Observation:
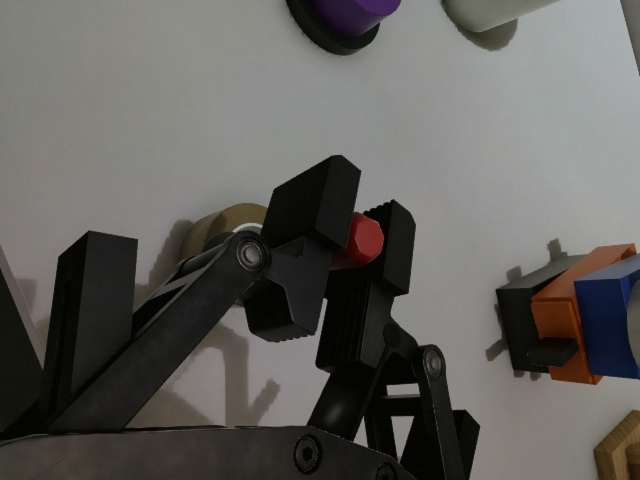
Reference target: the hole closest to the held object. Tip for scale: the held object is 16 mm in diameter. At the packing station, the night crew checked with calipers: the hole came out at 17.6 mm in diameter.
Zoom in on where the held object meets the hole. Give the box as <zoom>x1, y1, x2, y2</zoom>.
<zoom>110, 170, 310, 370</zoom>
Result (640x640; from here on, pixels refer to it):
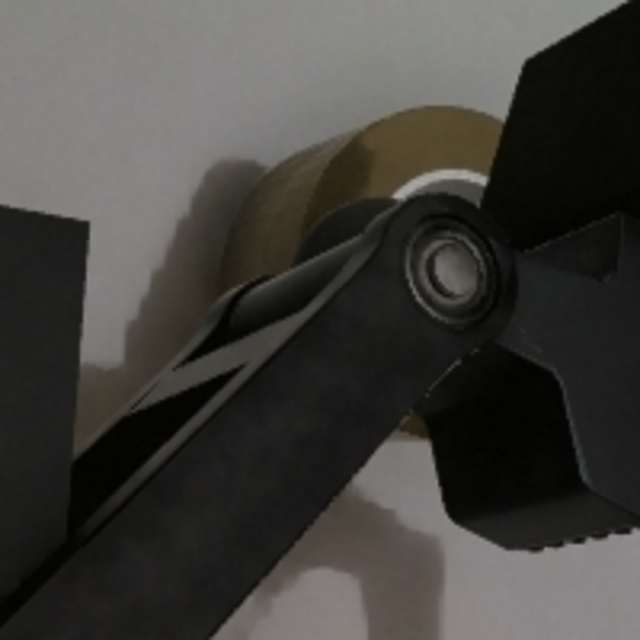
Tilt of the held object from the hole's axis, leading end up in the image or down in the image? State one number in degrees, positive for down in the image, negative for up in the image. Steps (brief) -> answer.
Leading end at (372, 289)
10 mm back along its center line: (425, 281)
If it were straight, that would be at (424, 279)
The difference has a component of 1.6 px down in the image
At about 11.85 px/mm, that's 1.6 / 11.85 = 0.1 mm
Its back end leans asin(0.1 / 10) = 1° that way, so its leading end points up in the image
Answer: -1
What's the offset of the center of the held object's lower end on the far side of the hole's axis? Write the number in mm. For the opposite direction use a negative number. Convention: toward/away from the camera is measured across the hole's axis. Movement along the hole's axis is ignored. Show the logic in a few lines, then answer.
Leading end at (372, 289), hole at (460, 270)
Gap along the axis ≈ 1.6 mm
Pushed straight in, it lands at (364, 291)
Its miss has a component of 98.3 px closer to the camera
Scale that way ≈ 9.71 px/mm
Offset = 98.3 / 9.71 = 10.1 mm
Answer: -10.1
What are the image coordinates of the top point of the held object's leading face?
(356, 201)
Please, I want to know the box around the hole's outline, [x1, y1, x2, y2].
[375, 178, 539, 364]
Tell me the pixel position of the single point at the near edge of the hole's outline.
(376, 287)
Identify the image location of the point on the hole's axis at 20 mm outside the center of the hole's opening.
(576, 248)
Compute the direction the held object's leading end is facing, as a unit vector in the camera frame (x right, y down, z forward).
[-0.60, 0.11, 0.79]
